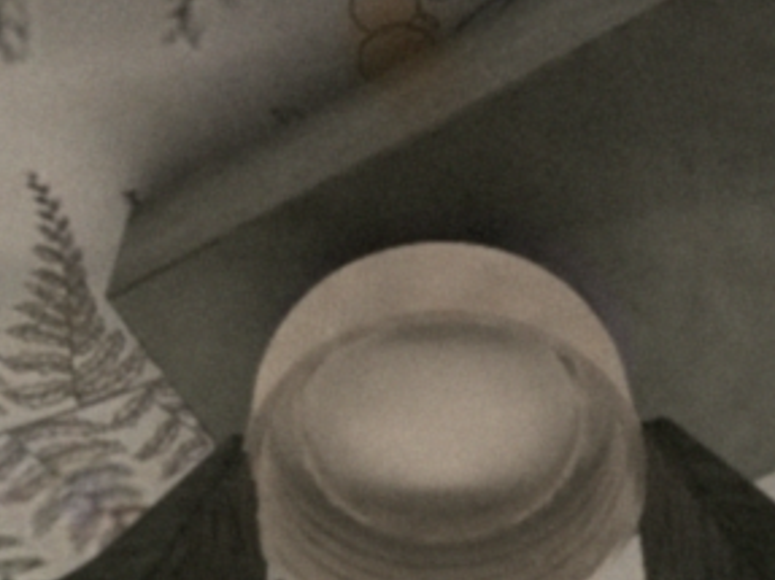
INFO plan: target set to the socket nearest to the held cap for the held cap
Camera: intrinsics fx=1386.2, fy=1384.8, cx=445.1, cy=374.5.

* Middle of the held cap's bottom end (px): [440, 401]
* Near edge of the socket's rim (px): [427, 234]
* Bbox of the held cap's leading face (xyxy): [260, 237, 620, 543]
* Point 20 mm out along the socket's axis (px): [463, 470]
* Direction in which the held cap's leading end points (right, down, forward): [-0.02, -0.52, 0.86]
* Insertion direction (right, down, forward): [-0.08, -0.50, 0.86]
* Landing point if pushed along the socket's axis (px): [427, 312]

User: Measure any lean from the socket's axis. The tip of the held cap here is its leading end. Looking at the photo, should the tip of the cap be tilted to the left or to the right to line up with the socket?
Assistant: To the left.

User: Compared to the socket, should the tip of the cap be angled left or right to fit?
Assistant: Left.

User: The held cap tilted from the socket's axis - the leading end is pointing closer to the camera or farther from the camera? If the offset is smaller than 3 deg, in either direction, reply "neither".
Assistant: neither

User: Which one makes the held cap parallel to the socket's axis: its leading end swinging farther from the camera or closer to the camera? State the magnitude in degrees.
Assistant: Farther, 1 deg

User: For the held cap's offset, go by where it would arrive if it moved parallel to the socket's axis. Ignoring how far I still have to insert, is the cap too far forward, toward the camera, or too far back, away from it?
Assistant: It's too far forward.
